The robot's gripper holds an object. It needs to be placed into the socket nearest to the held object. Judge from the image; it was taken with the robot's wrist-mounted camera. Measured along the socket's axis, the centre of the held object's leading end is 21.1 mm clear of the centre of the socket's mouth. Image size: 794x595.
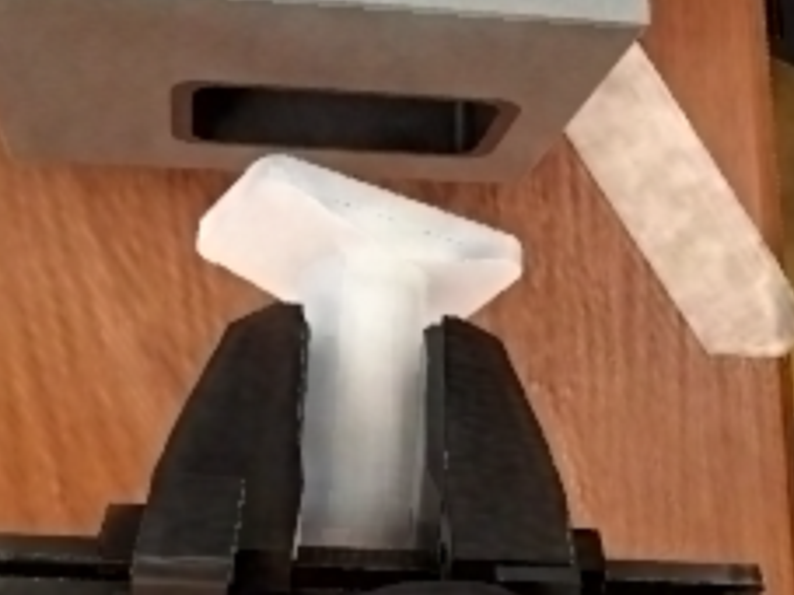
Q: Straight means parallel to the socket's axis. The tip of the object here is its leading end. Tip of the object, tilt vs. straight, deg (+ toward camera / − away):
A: -18°
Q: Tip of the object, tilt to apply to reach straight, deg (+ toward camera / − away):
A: 18°
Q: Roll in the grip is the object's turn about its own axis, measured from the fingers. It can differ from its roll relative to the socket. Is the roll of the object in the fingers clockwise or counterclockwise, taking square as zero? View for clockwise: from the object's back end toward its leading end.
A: clockwise
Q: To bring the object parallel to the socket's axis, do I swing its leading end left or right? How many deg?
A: left, 1 degree
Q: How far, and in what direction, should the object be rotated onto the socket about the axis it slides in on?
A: 23 degrees counterclockwise
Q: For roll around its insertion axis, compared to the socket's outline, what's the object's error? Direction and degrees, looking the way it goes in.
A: Clockwise 23°
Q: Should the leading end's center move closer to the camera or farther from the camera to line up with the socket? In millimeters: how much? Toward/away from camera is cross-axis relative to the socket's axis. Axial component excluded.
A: farther, 7.0 mm
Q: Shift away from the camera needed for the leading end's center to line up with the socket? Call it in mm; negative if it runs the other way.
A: 7.0
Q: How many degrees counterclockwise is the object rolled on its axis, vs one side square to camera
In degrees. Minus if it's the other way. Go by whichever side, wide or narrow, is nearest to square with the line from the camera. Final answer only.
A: -29
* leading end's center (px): [364, 233]
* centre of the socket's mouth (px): [342, 122]
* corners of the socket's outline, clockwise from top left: [192, 84], [504, 103], [471, 155], [191, 140]
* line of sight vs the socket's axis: 71 degrees
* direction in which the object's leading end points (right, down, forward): [-0.03, -0.73, 0.68]
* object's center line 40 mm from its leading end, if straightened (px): [355, 500]
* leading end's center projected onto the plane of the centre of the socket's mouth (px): [368, 109]
